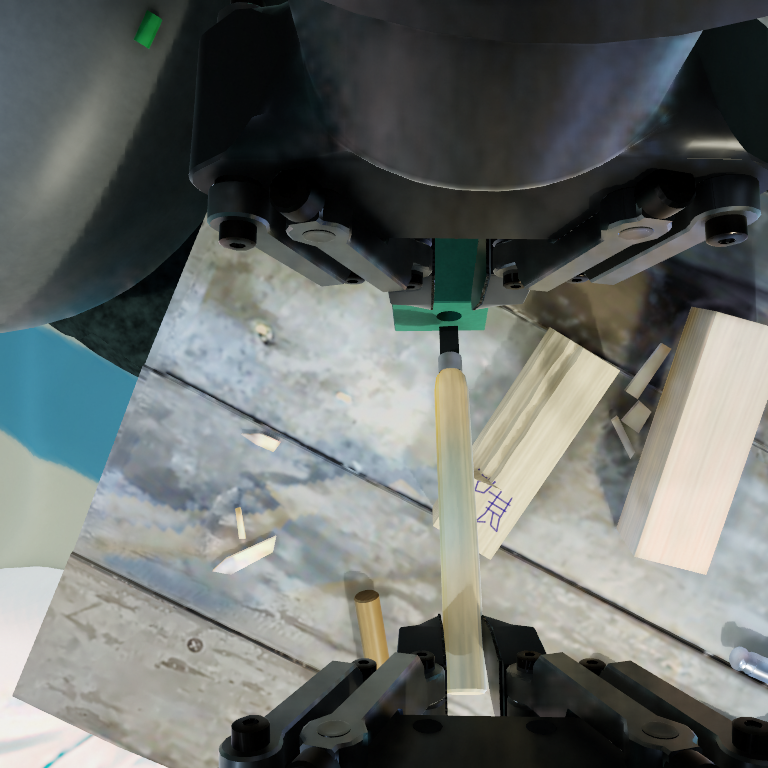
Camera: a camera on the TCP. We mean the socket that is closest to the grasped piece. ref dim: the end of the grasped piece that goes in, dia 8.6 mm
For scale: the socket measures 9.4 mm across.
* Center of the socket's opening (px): (448, 316)
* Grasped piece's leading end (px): (448, 325)
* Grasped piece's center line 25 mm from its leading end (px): (451, 384)
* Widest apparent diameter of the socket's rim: 26 px
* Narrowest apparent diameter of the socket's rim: 10 px
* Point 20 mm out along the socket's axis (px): (449, 367)
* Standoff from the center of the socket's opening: 0.0017 m
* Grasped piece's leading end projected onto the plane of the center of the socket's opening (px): (448, 321)

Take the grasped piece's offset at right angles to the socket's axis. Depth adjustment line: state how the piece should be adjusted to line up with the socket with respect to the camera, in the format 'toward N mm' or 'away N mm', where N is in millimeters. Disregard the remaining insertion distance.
toward 4.7 mm

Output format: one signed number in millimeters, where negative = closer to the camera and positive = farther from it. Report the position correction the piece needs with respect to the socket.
-4.7

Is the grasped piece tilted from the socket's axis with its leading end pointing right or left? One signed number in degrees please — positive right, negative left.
-2

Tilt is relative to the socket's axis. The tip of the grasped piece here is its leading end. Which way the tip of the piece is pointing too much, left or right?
It points too much to the left.

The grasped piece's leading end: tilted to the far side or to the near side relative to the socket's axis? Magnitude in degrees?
Far side, 9°

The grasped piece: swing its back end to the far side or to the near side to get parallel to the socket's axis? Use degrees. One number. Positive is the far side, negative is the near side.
9
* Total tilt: 9°
